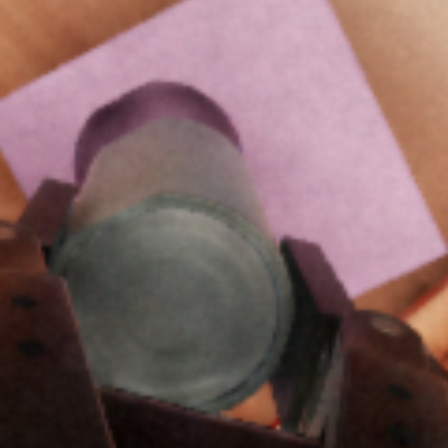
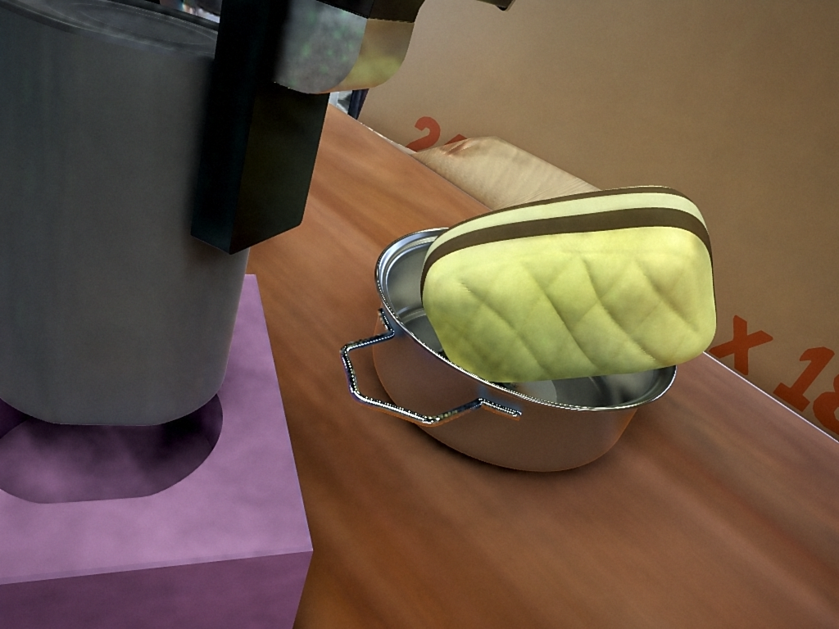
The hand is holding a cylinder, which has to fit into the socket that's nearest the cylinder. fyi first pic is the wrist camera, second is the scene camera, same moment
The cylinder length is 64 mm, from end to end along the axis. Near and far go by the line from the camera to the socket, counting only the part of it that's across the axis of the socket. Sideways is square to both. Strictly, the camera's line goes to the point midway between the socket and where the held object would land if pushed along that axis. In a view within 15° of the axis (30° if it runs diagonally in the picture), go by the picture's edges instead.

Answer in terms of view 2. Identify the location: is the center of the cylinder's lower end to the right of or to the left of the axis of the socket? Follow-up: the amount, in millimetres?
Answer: right, 1.5 mm
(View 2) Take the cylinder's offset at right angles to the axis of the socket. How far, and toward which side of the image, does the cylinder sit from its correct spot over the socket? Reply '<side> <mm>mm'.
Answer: right 1.5mm
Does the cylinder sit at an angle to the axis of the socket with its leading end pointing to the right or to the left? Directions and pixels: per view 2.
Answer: left
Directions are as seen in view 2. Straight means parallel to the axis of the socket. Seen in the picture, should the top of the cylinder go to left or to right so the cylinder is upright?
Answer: left
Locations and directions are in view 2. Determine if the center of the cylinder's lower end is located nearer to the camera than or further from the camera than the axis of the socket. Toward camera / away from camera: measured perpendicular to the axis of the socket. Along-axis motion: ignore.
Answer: further
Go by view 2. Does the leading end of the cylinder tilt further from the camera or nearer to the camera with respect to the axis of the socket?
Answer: nearer
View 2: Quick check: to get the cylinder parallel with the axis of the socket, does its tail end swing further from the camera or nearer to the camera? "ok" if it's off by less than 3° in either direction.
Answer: nearer
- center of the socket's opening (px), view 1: (158, 166)
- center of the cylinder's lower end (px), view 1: (168, 200)
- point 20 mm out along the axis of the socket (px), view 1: (158, 179)
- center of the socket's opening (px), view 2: (103, 415)
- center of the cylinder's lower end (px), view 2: (112, 361)
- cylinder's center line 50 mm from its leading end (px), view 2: (138, 106)
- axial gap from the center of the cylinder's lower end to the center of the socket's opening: 6.9 mm
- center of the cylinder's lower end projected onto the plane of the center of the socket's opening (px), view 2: (111, 387)
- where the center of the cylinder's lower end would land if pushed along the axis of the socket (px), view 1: (168, 194)
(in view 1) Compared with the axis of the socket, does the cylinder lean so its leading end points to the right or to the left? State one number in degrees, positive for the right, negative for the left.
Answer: 1
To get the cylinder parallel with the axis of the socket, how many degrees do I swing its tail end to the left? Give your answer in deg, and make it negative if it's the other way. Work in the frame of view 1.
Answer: -1
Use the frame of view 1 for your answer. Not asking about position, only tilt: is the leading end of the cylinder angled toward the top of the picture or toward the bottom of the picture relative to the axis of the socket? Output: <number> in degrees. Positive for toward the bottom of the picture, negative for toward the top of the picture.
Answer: -6
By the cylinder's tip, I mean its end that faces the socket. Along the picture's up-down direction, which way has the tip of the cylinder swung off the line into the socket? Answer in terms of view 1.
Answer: Upward
